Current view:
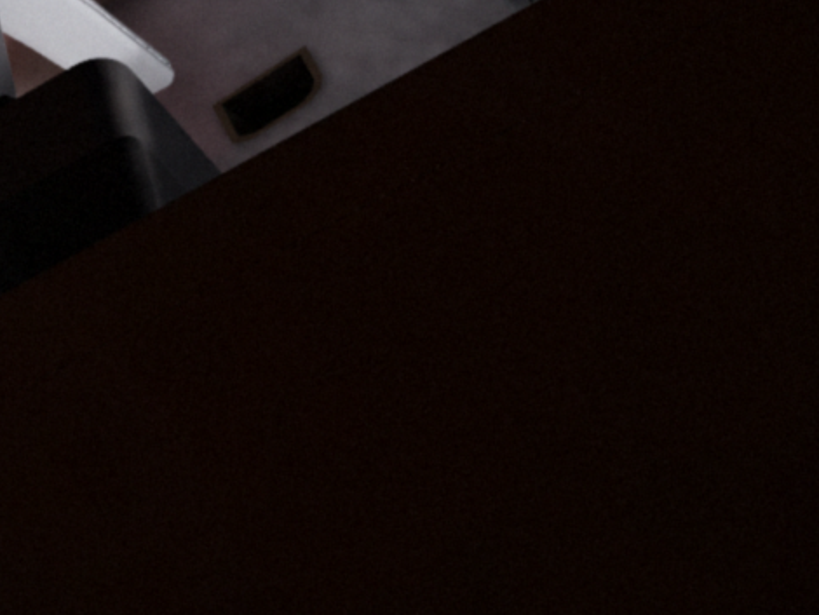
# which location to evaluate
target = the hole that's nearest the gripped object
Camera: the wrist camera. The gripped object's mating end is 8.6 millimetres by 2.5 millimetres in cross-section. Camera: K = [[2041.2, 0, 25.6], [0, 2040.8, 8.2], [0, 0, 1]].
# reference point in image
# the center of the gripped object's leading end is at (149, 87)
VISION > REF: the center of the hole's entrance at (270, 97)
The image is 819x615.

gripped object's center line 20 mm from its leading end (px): (82, 42)
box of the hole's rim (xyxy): [221, 57, 313, 135]
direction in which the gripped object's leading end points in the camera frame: [0.44, 0.28, 0.85]
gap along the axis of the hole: 0.0128 m
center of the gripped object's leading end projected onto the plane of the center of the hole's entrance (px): (190, 114)
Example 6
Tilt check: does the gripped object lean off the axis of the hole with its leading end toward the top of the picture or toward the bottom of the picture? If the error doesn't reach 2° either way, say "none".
none
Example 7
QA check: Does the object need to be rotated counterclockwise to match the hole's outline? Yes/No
Yes
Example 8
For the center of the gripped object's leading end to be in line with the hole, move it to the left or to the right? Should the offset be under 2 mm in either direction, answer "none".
right
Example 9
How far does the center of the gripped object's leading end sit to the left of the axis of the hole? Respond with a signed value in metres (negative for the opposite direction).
0.0108
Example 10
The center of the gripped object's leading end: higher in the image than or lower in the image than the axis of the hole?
lower
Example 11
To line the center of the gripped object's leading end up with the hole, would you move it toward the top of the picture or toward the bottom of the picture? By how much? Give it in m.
0.0006 m up
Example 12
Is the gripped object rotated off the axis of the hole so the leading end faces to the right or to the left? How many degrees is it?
1° left
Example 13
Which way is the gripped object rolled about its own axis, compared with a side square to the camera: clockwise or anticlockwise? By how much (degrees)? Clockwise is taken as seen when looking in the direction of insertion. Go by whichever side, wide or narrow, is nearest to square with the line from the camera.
33° clockwise
